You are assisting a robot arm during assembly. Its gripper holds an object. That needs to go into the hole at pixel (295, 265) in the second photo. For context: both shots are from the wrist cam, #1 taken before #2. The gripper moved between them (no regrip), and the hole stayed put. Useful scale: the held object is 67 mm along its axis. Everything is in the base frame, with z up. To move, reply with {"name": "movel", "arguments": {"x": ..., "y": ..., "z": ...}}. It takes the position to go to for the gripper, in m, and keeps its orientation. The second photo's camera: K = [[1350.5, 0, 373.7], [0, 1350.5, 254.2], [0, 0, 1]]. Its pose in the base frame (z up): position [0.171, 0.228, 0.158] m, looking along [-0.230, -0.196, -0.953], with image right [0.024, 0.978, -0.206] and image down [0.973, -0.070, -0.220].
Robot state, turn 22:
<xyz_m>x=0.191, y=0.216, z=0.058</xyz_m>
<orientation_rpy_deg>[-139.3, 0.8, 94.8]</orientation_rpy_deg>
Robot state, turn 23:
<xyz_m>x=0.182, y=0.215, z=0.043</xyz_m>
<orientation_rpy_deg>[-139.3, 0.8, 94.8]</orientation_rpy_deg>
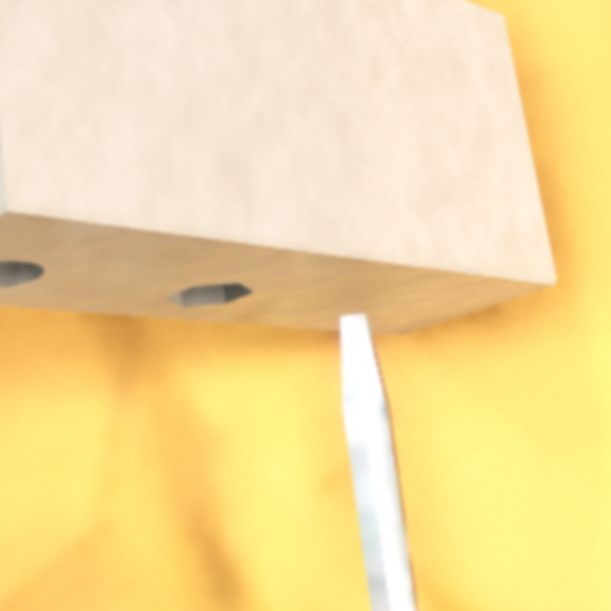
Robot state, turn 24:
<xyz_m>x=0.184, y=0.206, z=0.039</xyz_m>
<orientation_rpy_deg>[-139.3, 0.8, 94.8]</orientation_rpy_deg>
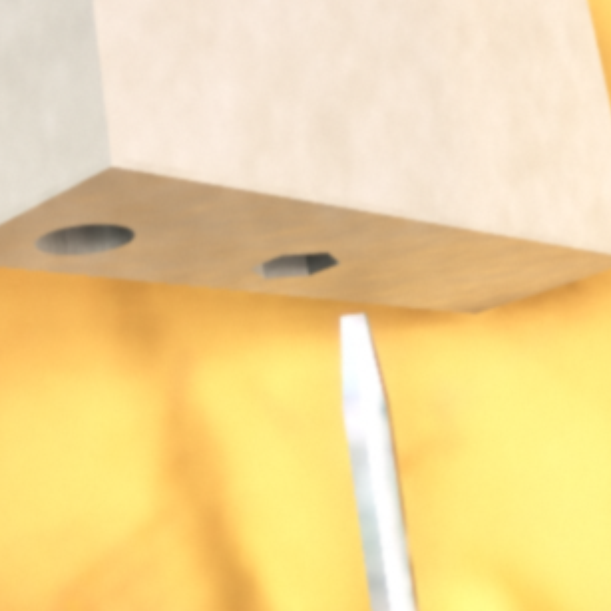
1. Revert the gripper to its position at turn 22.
{"name": "movel", "arguments": {"x": 0.191, "y": 0.216, "z": 0.058}}
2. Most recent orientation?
[-139.3, 0.8, 94.8]
